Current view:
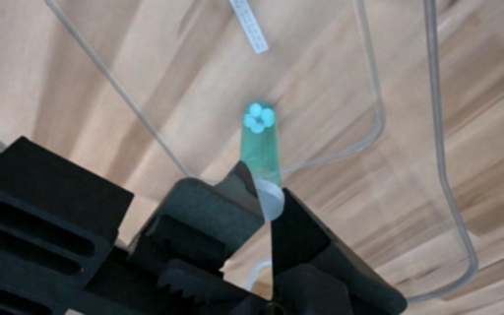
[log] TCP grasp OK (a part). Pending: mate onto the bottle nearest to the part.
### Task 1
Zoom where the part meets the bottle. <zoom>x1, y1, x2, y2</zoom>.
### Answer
<zoom>230, 150, 330, 250</zoom>
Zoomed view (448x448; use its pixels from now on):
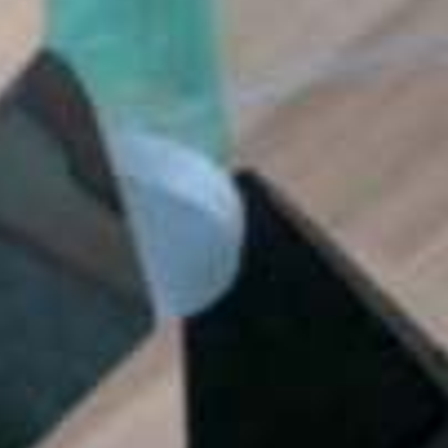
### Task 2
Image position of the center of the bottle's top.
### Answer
(132, 149)
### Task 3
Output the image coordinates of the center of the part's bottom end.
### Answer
(127, 207)
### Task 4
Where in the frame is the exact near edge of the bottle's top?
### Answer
(132, 79)
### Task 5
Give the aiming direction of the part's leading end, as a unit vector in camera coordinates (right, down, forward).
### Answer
[0.15, -0.68, 0.72]
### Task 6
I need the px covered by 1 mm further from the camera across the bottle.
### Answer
5.8
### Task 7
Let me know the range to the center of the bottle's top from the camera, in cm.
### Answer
17.6 cm
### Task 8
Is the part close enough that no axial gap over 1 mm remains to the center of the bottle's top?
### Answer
no
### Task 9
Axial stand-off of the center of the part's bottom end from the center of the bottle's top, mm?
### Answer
7 mm
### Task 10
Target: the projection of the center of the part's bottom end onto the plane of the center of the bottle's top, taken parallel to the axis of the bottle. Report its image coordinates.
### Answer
(127, 163)
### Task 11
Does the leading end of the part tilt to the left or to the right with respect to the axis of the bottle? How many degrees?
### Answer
7.7 deg right
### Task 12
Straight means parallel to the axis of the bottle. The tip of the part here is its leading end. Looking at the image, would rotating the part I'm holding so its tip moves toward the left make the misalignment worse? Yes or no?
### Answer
No
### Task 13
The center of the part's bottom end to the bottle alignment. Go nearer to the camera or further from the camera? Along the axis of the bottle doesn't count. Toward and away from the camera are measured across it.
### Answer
nearer
